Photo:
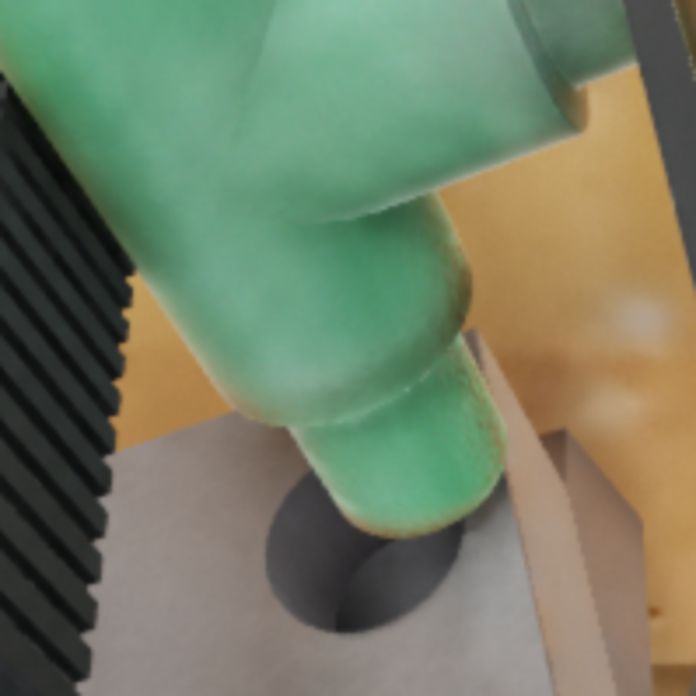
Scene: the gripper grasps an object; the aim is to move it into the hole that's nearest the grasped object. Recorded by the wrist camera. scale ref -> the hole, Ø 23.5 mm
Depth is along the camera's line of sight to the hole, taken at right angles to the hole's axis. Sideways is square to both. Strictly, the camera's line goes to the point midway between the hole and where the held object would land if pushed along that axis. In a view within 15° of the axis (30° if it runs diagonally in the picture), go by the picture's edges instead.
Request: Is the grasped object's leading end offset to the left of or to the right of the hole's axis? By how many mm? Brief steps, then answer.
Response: Leading end at (421, 463), hole at (363, 535)
Gap along the axis ≈ 5.4 mm
Pushed straight in, it lands at (437, 487)
Its miss has a component of 88.0 px to the right
Scale that way ≈ 9.1 px/mm
Offset = 88.0 / 9.1 = 9.7 mm
So: 9.7 mm right
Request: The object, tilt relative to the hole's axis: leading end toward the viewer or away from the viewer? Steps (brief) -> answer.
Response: If it were straight, the object would be seen about 37° from end-on
It's seen about 42° from end-on
Its tail end leans 42 - 37 = 5° away from the viewer, so its leading end points toward the viewer
So: Toward
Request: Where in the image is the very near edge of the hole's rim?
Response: (415, 609)
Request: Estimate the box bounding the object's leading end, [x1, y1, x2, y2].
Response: [334, 390, 509, 541]
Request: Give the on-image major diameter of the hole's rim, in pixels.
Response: 214
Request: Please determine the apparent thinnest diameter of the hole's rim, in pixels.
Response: 173
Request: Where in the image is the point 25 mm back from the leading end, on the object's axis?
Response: (333, 312)
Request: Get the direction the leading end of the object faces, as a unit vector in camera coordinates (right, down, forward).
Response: [0.34, 0.60, 0.72]
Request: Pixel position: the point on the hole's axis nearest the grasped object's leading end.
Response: (345, 511)
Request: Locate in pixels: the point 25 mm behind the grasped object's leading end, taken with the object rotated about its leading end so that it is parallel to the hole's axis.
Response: (333, 334)
